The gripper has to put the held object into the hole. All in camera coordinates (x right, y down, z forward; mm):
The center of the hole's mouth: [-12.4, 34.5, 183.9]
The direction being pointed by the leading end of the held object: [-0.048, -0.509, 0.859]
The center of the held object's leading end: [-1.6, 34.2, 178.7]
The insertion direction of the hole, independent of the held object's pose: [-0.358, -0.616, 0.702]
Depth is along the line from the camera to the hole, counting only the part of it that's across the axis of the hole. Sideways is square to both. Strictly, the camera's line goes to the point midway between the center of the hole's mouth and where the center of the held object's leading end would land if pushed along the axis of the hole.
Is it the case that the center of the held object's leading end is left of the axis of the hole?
No

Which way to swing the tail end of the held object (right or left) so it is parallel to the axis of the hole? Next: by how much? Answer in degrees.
Right, 15°

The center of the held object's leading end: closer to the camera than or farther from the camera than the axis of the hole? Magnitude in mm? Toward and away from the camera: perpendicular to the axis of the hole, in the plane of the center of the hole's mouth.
Closer, 1.5 mm

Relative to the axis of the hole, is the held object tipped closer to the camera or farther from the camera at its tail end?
Closer
